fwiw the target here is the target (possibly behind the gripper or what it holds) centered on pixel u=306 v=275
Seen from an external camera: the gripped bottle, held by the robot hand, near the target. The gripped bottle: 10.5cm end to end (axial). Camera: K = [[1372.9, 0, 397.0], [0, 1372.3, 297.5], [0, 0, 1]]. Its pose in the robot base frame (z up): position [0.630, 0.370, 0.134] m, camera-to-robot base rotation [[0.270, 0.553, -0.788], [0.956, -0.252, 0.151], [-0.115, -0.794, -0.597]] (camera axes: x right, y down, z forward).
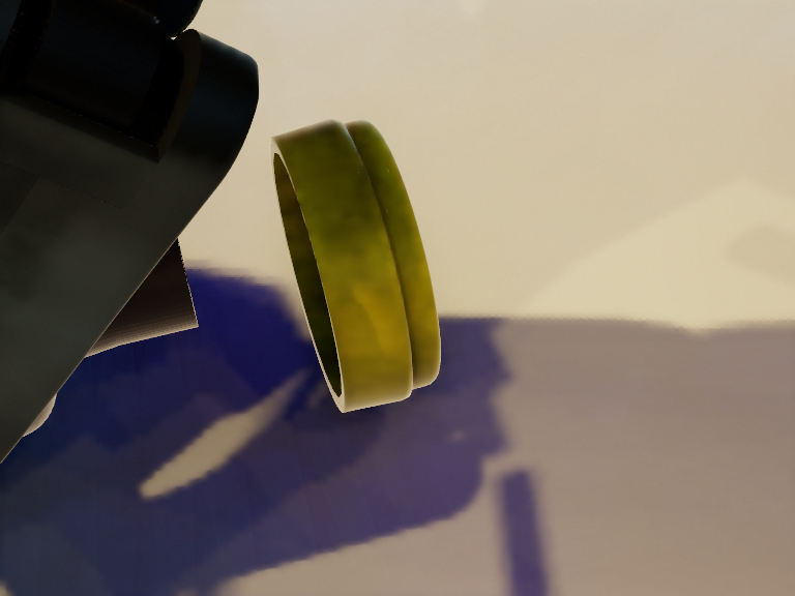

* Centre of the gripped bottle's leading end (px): (173, 221)
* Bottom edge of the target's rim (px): (337, 397)
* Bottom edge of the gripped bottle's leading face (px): (198, 326)
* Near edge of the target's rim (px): (319, 276)
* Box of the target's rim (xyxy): [273, 152, 341, 396]
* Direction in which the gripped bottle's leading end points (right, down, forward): [0.96, -0.23, 0.14]
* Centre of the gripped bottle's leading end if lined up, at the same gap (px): (196, 304)
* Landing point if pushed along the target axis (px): (279, 195)
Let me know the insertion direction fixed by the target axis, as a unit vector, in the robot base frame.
[0.00, 1.00, 0.00]
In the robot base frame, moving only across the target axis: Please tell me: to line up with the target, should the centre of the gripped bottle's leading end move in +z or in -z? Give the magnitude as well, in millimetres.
5 mm -z
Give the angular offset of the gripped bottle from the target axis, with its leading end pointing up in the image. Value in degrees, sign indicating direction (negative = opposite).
-1
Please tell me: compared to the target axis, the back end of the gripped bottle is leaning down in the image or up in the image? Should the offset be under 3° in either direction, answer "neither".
neither
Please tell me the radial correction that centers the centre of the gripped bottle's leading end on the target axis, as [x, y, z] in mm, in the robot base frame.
[14.3, 0.0, -4.7]
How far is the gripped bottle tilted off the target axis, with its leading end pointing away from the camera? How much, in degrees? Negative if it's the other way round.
-1
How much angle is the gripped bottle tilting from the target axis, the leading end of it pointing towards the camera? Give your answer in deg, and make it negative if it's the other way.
+1
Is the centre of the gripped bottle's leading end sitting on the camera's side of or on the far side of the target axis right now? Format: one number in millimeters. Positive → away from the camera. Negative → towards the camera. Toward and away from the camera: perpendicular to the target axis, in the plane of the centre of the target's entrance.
+9
